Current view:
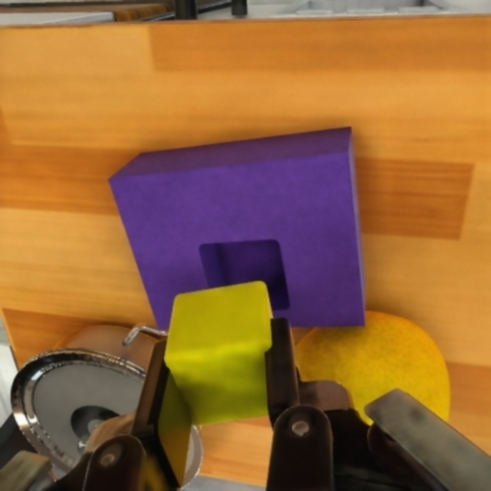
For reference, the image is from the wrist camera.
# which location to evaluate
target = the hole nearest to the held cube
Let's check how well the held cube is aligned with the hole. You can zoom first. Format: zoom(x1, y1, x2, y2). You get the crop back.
zoom(120, 150, 390, 420)
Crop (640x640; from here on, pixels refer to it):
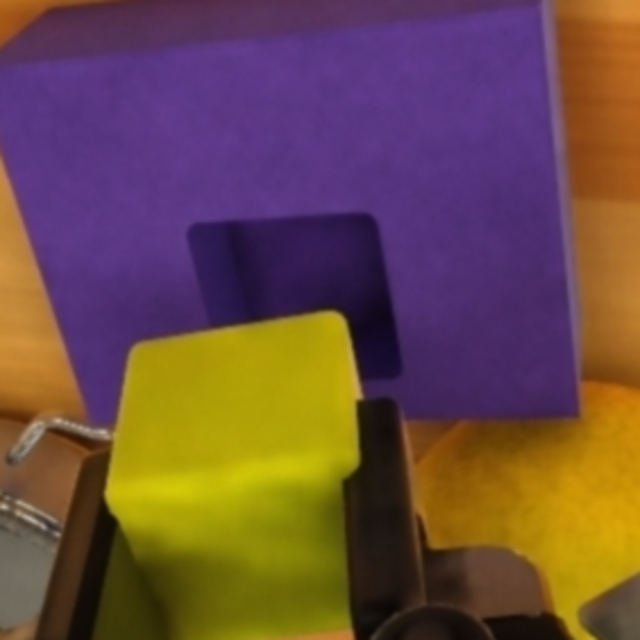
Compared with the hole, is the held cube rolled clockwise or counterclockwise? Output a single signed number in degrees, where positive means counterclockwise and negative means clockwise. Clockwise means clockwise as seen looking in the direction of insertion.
0
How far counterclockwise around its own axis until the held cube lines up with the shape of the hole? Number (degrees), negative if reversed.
0
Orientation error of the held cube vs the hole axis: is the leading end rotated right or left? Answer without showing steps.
left
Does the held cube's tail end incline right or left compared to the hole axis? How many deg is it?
right, 13 degrees
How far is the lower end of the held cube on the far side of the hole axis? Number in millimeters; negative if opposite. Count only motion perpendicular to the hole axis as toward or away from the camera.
0.4
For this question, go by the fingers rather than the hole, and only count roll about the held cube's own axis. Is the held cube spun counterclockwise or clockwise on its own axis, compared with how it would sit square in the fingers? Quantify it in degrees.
clockwise, 2 degrees
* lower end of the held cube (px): [257, 403]
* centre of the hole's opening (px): [295, 302]
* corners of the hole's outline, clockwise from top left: [182, 223], [375, 211], [405, 379], [225, 383]
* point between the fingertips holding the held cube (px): [255, 474]
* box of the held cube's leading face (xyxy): [128, 302, 376, 493]
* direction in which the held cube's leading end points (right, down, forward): [-0.02, -0.52, 0.85]
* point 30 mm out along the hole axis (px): [247, 423]
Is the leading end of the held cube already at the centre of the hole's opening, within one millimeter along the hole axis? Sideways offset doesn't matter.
no
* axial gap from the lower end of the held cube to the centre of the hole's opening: 25.0 mm
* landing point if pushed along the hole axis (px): [296, 305]
